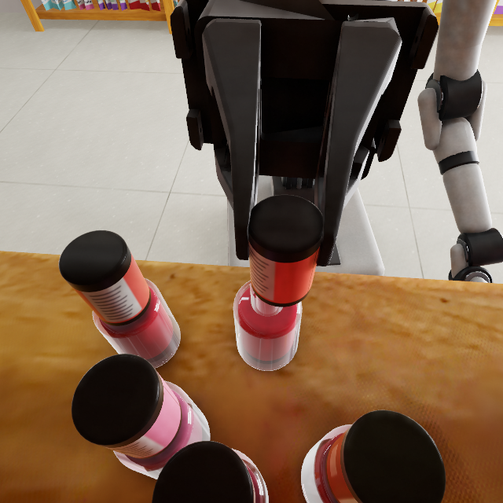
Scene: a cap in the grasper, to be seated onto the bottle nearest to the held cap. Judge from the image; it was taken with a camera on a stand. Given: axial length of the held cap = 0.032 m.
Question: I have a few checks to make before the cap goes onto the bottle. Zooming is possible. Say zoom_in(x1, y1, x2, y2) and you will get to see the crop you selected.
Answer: zoom_in(220, 210, 340, 330)
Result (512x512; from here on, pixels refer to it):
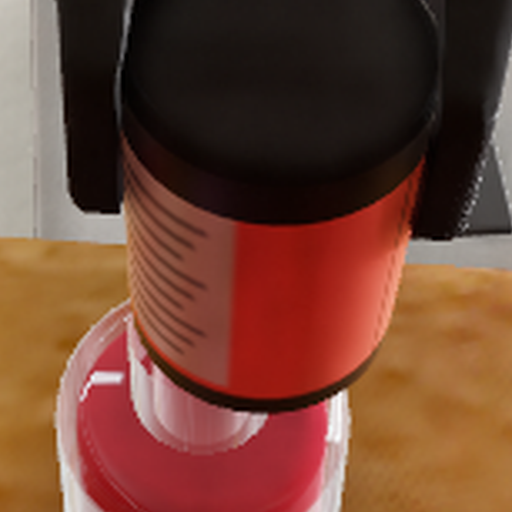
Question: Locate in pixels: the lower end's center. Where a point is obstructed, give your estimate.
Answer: (259, 297)
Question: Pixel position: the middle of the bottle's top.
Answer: (203, 327)
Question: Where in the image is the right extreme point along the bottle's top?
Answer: (279, 330)
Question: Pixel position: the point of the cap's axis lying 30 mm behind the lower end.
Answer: (278, 61)
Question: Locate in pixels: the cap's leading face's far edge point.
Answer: (262, 193)
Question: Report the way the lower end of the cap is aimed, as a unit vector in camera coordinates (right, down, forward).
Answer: [0.02, 0.60, 0.80]
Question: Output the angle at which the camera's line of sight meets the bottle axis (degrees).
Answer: 30°
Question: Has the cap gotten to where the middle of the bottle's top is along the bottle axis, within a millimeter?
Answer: no
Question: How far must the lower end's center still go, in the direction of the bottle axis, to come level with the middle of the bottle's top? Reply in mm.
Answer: 5.1 mm
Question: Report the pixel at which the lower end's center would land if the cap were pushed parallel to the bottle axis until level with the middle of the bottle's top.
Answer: (257, 329)
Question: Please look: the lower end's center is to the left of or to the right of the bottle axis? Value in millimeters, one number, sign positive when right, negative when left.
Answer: 4.7
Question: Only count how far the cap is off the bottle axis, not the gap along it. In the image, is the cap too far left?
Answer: No
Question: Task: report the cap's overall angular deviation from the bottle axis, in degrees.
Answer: 1°
